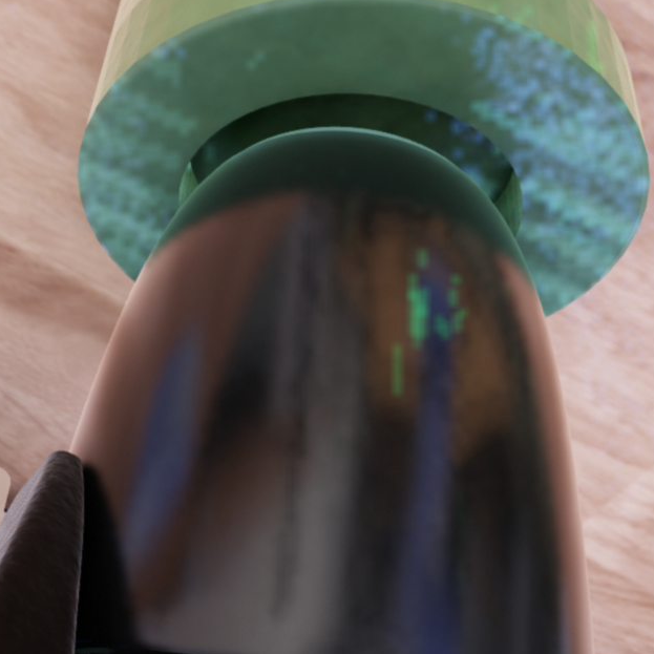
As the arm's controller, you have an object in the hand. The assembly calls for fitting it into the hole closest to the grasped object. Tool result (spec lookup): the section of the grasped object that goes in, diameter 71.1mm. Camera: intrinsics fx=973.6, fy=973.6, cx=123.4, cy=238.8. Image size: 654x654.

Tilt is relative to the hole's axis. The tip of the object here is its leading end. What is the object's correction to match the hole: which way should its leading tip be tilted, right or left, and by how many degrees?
Left, 3 degrees

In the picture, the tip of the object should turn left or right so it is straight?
left

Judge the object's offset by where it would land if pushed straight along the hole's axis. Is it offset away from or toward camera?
Toward

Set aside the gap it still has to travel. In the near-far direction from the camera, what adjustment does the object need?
Move it farther from the camera.
